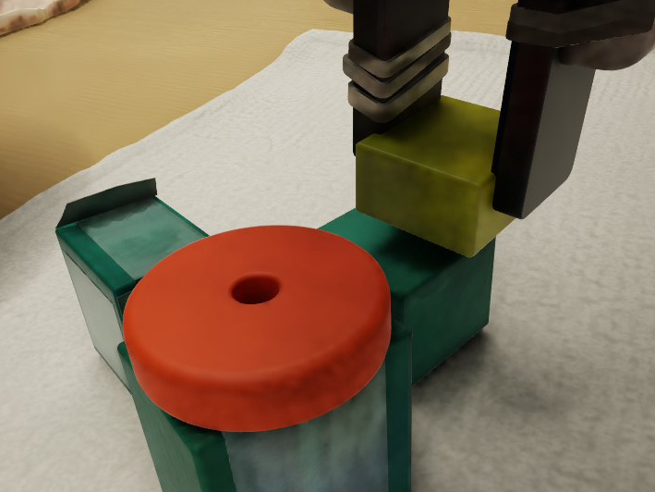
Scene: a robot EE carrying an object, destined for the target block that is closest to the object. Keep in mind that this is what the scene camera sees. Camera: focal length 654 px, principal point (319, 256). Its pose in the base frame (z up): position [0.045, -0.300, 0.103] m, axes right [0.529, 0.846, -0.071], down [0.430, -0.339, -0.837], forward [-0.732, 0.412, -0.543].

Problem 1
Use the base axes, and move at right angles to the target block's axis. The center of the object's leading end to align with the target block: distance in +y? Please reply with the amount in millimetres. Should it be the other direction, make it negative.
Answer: -8.0
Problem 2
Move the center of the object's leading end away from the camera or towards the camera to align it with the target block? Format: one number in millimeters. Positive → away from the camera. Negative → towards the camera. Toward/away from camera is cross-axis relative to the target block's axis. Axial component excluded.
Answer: 1.4
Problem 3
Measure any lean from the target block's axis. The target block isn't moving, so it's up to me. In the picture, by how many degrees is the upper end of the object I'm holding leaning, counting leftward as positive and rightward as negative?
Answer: -2.6°
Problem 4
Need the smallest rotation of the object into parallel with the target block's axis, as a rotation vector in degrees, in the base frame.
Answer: [0, -4, 0]
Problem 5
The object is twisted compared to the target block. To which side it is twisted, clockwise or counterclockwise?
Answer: Counterclockwise
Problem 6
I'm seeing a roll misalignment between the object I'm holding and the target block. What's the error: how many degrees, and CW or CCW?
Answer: 5.0° CCW
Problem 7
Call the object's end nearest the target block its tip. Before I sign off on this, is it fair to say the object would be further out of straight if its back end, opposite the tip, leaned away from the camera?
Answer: No
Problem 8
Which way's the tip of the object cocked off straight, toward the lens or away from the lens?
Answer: Away
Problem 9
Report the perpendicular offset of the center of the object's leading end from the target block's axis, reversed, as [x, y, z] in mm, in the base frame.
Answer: [-8.5, -8.0, 0.0]
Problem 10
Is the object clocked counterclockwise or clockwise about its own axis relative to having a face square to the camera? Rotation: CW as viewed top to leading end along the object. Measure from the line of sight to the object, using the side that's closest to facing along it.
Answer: Clockwise
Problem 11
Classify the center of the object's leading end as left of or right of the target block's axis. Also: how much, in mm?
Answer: Right, 11.6 mm
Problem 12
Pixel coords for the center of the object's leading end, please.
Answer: (451, 202)
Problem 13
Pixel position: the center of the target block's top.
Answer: (393, 235)
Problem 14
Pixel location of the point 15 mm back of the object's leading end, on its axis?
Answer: (458, 133)
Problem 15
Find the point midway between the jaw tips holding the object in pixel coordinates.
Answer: (458, 166)
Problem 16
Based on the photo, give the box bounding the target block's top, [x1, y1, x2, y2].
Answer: [290, 187, 499, 297]
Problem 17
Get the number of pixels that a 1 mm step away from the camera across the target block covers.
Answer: 2.5
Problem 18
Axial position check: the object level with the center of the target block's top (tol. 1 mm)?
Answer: No
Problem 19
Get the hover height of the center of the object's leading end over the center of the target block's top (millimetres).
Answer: 8.7 mm
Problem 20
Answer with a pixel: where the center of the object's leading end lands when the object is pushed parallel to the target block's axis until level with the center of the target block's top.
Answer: (449, 239)
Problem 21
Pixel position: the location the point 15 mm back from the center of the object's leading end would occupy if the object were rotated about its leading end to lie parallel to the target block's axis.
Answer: (454, 132)
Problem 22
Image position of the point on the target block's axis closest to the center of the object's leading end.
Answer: (393, 199)
